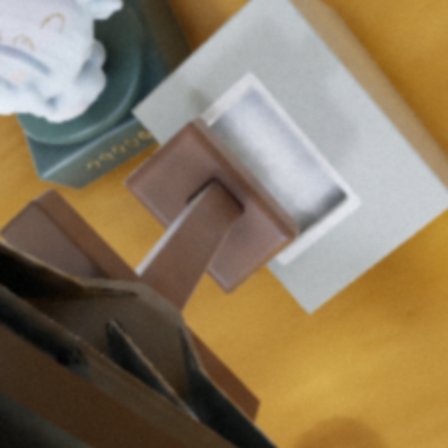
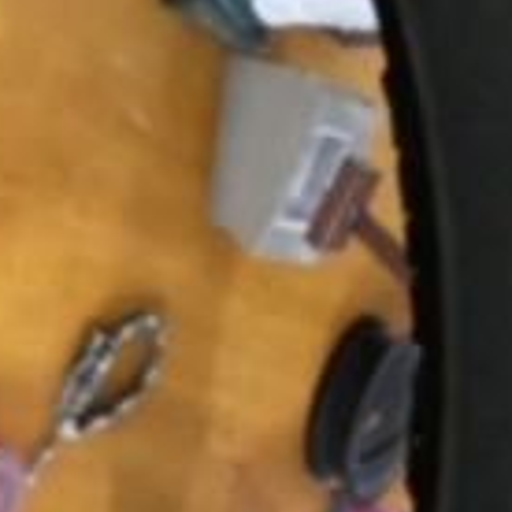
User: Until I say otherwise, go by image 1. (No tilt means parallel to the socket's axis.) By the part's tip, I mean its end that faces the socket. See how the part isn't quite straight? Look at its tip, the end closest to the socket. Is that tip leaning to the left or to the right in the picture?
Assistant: Left
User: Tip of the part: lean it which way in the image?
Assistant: Right
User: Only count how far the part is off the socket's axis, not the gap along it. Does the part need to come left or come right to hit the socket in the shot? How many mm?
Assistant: Right, 12.3 mm
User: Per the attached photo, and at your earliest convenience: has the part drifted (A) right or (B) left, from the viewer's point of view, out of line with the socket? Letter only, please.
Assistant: B
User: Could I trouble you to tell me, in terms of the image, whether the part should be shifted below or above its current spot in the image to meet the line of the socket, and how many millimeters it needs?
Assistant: Above, 5.8 mm
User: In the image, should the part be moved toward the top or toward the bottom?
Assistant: Top
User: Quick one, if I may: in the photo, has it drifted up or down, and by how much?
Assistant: Down, 5.8 mm
